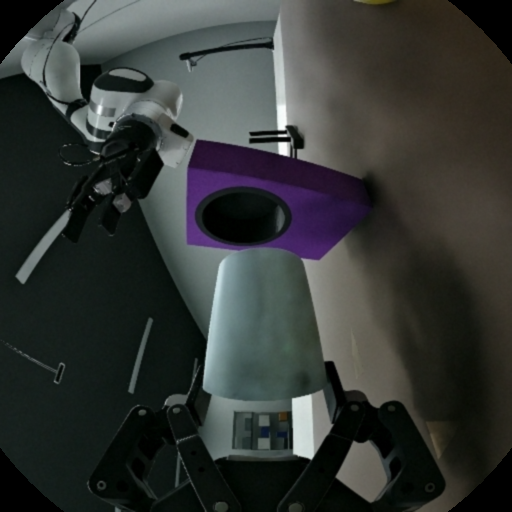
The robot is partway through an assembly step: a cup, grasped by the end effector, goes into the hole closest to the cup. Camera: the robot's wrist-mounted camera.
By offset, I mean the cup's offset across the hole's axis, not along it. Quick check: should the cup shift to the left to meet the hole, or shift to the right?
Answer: It should shift to the left.

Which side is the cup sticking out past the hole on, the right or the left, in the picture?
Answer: right

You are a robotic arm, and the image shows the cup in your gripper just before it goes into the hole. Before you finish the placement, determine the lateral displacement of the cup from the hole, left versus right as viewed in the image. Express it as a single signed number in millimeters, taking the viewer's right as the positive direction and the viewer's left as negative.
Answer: +13.5 mm

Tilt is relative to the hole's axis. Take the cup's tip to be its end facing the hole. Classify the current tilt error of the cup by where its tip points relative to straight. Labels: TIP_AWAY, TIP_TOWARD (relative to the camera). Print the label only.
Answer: TIP_TOWARD
